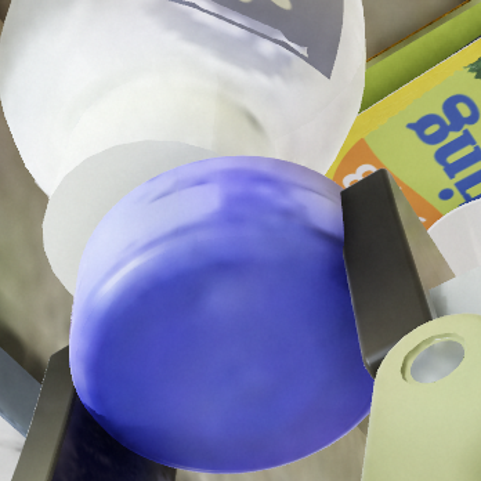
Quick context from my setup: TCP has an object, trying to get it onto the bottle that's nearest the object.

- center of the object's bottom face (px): (227, 284)
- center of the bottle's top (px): (160, 242)
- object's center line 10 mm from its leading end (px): (233, 334)
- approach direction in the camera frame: [0.07, -0.66, 0.75]
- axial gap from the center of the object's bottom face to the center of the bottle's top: 18 mm
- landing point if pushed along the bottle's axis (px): (230, 204)
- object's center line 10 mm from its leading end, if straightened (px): (226, 336)
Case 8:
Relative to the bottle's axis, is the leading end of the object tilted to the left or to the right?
left
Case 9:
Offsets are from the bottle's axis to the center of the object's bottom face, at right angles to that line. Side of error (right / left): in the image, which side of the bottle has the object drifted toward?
Right
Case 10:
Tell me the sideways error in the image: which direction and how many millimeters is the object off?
Right, 10 mm
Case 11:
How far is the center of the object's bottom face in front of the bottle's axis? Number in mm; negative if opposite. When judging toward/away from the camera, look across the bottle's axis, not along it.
8
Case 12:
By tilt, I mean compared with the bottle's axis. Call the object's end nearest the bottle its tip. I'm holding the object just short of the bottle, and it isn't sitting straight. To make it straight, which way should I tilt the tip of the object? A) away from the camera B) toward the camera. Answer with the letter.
B
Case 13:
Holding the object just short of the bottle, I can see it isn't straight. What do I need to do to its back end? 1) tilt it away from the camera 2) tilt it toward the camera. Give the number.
1
